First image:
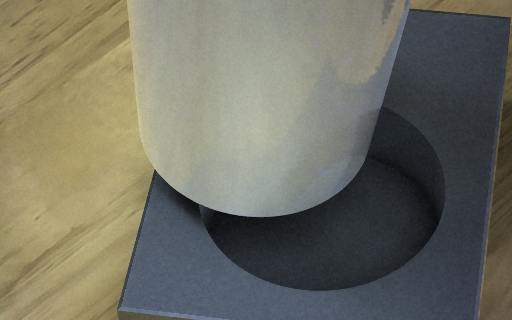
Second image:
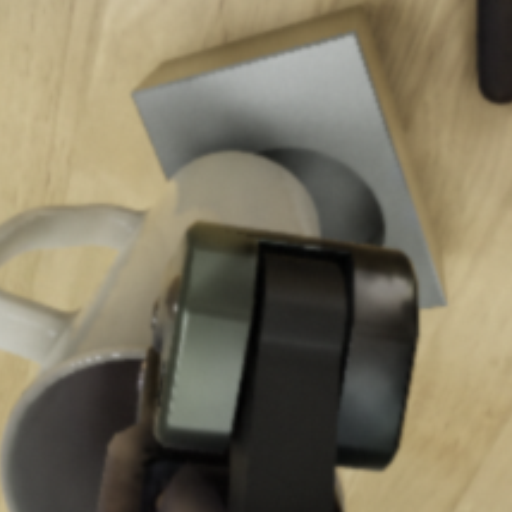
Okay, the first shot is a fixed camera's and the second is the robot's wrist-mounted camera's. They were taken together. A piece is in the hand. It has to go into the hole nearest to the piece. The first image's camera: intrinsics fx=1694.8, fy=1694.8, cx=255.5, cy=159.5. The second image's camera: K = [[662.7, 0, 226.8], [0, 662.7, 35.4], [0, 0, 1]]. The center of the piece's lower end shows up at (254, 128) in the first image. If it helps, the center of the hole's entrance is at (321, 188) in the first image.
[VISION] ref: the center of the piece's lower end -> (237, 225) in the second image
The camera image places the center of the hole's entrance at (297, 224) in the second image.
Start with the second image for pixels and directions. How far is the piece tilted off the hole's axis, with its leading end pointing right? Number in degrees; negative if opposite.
-5

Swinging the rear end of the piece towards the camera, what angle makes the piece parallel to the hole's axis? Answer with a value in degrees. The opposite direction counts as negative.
-5

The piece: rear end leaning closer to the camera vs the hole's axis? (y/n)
Yes
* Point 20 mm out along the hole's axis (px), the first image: (319, 145)
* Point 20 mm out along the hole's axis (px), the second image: (290, 252)
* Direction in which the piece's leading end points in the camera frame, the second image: [0.15, -0.24, 0.96]
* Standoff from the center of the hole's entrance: 11 mm
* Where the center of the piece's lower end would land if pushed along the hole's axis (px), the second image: (243, 211)
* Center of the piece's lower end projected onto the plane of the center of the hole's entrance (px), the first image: (256, 151)

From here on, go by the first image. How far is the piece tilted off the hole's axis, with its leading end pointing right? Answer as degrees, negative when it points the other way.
-7

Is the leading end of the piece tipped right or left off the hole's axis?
Left
